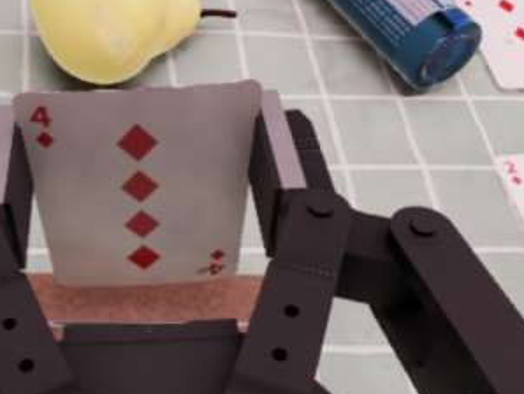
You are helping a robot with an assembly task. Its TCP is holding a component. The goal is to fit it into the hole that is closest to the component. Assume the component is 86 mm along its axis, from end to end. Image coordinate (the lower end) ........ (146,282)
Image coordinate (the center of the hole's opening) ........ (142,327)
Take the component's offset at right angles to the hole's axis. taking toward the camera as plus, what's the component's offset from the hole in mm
-7.2 mm

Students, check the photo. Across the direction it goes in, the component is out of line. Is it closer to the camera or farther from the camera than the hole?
Farther
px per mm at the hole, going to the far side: 2.8
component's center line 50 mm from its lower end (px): (141,186)
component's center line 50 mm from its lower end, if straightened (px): (163,184)
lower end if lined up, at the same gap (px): (146,303)

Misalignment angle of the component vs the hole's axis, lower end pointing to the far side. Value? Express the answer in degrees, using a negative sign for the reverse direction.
2

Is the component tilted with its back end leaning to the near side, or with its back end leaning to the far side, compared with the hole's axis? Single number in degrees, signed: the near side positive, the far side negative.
2
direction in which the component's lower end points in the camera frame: [0.07, 0.61, 0.79]

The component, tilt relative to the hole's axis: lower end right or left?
right
